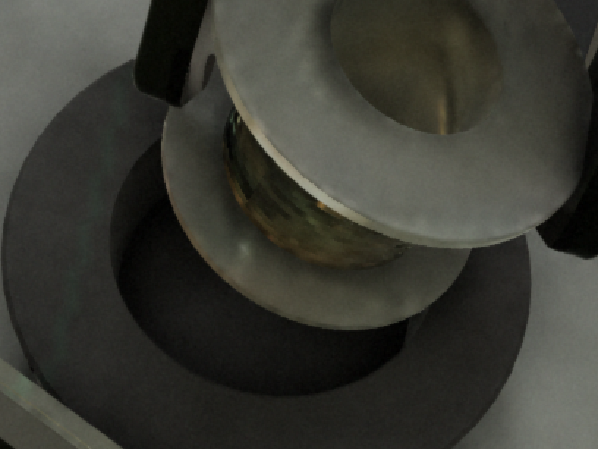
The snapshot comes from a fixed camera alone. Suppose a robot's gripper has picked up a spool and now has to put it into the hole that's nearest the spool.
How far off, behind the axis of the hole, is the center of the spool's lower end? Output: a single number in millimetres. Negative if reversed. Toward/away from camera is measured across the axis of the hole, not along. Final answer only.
+8.9
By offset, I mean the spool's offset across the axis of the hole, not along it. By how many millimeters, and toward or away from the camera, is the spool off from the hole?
8.9 mm away from the camera.
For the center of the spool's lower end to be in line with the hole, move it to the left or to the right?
left
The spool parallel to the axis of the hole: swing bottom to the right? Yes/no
yes
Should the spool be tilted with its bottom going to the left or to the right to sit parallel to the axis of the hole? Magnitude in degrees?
12° right
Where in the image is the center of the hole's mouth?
[279, 237]
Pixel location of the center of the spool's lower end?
[327, 173]
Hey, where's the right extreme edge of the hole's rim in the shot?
[437, 280]
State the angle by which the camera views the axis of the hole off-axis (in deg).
29
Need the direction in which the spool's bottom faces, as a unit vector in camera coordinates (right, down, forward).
[-0.35, 0.35, 0.87]
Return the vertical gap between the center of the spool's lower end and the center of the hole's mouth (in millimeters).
7.6
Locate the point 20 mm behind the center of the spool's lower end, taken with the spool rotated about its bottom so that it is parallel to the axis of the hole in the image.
[351, 90]
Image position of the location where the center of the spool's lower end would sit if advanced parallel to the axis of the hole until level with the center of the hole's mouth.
[319, 199]
